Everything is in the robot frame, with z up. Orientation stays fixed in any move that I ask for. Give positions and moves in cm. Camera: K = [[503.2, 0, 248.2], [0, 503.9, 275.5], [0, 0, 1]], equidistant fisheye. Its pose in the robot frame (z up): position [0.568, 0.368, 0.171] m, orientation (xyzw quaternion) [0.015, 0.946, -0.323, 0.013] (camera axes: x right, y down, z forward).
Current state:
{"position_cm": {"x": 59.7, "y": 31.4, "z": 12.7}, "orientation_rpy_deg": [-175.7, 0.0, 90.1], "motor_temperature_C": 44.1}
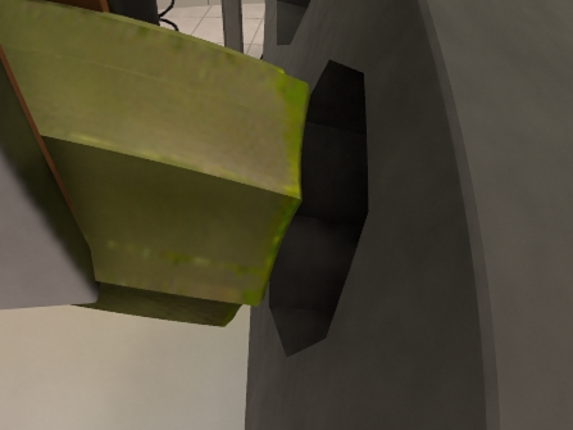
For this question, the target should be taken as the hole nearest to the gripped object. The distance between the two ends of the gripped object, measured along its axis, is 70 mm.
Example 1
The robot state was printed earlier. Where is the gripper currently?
{"x": 59.7, "y": 31.4, "z": 12.7}
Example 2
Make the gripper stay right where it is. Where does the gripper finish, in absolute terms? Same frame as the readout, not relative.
{"x": 59.7, "y": 31.4, "z": 12.7}
